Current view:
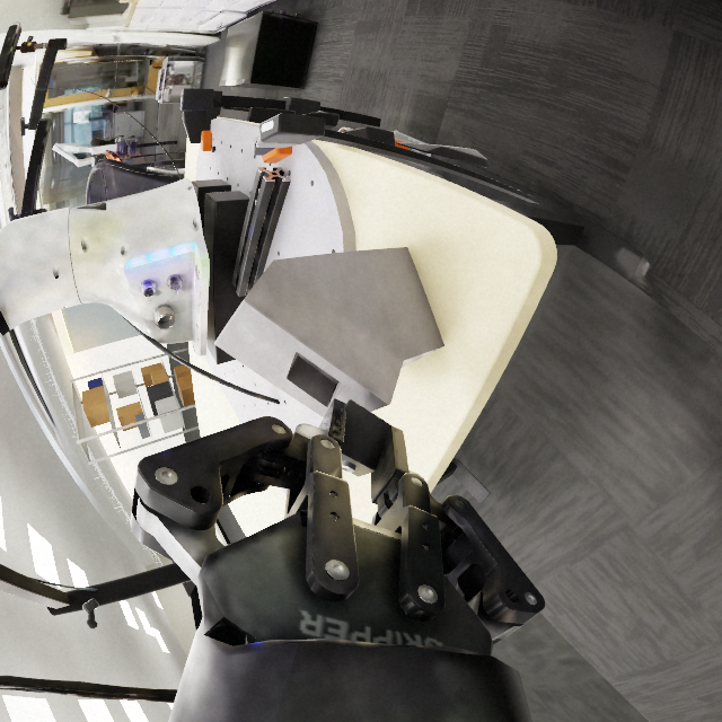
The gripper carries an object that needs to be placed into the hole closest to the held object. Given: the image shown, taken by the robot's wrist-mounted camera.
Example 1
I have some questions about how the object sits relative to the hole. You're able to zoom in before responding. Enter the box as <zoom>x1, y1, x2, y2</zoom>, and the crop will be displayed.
<zoom>240, 230, 550, 540</zoom>
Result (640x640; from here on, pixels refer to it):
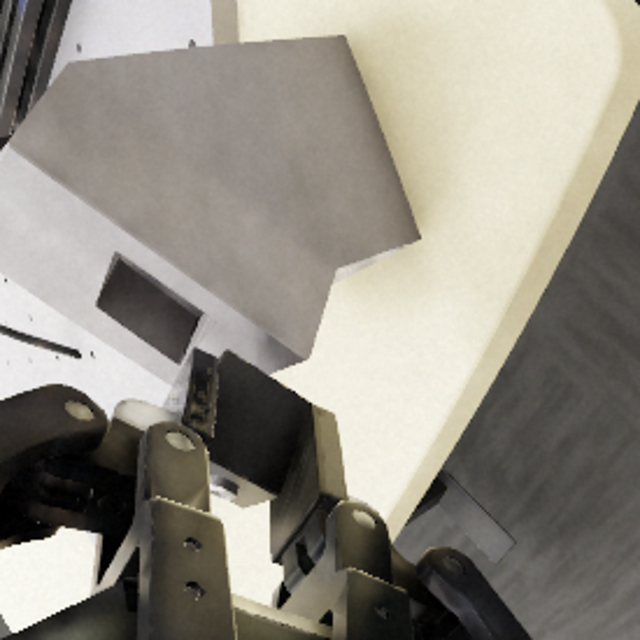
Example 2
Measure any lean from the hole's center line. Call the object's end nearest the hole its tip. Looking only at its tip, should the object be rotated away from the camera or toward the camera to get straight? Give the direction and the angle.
Away from the camera, 6°
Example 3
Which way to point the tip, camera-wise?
Away from the camera.
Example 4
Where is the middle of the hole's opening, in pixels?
(150,313)
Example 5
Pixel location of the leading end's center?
(253,389)
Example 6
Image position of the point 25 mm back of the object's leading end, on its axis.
(218,482)
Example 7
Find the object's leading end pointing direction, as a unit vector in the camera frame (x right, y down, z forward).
[0.32, -0.80, 0.50]
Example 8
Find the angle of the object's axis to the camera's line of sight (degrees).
68°
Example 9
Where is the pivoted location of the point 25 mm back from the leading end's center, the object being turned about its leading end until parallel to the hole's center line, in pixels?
(221,480)
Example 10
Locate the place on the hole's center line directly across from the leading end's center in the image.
(134,348)
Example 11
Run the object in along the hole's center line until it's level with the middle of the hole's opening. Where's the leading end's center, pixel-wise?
(266,352)
